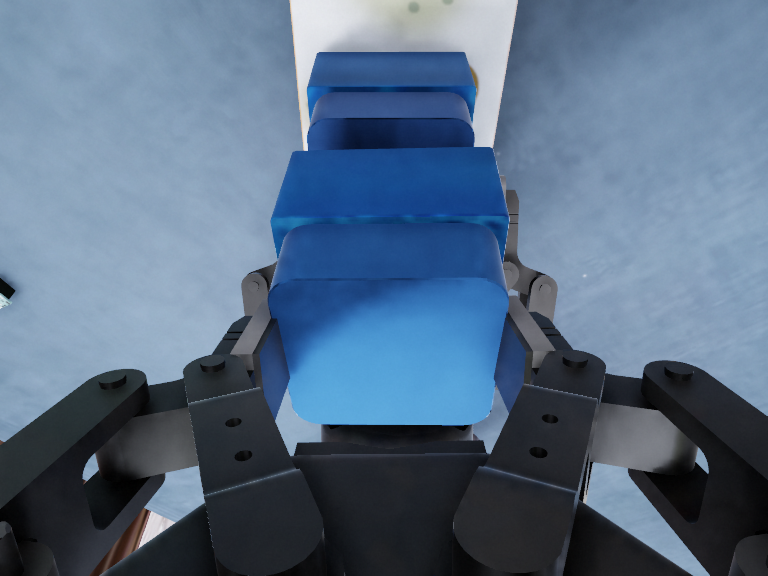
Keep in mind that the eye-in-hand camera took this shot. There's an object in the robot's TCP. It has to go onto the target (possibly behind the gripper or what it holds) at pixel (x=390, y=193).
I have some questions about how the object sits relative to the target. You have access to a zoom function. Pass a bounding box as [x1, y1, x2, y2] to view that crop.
[150, 30, 610, 490]
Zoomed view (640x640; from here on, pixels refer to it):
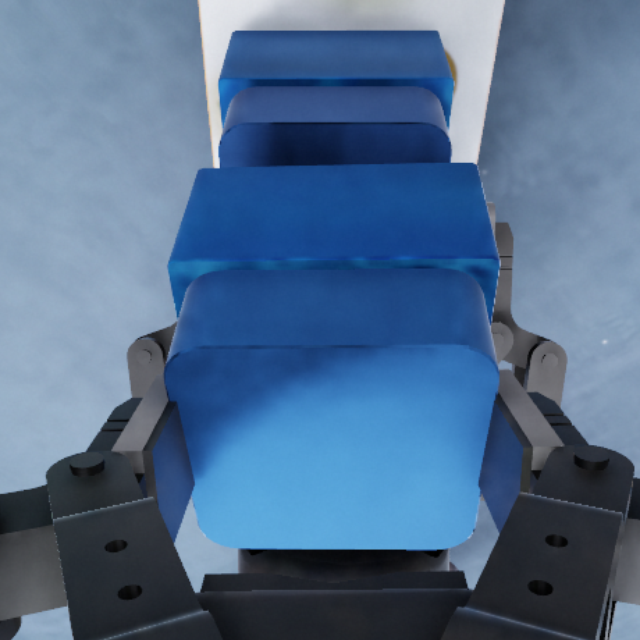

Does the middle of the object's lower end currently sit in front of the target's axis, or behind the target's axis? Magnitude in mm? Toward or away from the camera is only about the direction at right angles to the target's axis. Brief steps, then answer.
Leading end at [339, 281], target at [334, 226]
Gap along the axis ≈ 20.7 mm
Pushed straight on, it lands at [339, 236]
Its miss has a component of 9.8 px away from the viewer
Scale that way ≈ 3.17 px/mm
Offset = 9.8 / 3.17 = 3.1 mm
So: 3.1 mm behind

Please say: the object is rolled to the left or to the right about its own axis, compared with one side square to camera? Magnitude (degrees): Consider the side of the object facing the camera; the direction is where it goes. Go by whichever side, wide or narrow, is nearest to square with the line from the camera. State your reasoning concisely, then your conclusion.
Across its leading end, its midline runs from [213, 282] to [466, 279]
Square to the camera, that would run from [213, 277] to [465, 284]
So it's rolled about 3° to the left
So: 3 degrees left

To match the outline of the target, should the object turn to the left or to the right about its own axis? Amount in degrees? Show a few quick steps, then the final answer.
Across its leading end, its midline runs from [213, 282] to [466, 279]
Matched to the target, that would run from [213, 279] to [466, 282]
So it's rolled about 1° to the left
So: 1 degree right

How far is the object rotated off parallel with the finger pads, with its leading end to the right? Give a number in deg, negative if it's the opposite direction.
+2
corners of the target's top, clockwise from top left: [213, 122], [456, 121], [435, 313], [234, 313]
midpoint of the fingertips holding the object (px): [335, 419]
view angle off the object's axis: 36 degrees
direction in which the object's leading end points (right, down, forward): [0.03, -0.67, 0.74]
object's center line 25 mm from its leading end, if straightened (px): [339, 345]
